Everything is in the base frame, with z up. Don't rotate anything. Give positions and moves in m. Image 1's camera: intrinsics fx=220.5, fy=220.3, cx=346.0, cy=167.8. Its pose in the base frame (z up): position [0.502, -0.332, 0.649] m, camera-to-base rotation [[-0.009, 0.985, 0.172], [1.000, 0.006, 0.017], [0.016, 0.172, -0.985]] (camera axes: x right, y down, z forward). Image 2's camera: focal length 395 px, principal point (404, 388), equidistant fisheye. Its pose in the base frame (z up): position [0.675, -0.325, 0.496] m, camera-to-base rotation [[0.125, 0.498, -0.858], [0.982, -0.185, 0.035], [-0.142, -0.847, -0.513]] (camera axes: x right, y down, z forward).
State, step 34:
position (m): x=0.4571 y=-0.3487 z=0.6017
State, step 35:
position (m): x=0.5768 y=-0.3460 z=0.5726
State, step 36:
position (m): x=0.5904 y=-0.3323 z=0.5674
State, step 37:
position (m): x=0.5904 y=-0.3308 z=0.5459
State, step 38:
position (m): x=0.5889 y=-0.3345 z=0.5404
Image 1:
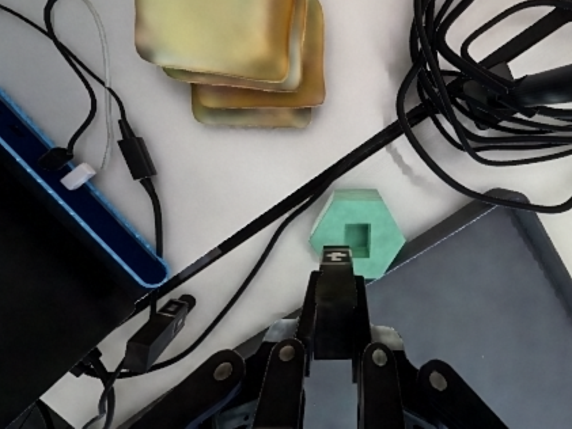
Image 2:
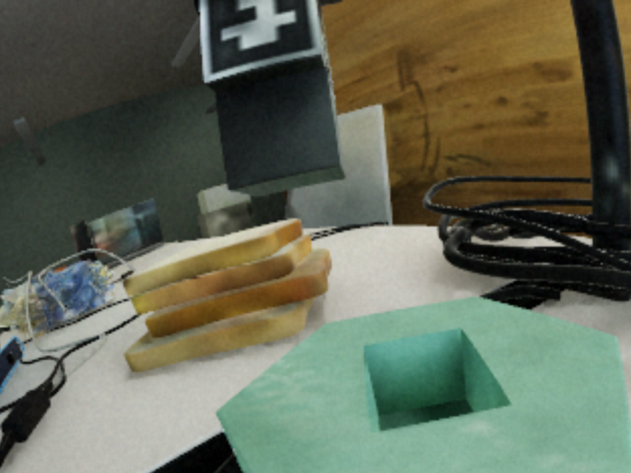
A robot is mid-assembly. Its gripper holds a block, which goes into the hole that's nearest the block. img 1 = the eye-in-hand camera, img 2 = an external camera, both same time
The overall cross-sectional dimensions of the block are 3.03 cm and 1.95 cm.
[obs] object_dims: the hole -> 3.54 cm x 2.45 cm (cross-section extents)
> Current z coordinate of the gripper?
0.5404
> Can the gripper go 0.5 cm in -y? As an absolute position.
x=0.5889 y=-0.3395 z=0.5404
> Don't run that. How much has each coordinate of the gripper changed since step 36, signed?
x=-0.0015 y=-0.0022 z=-0.0270
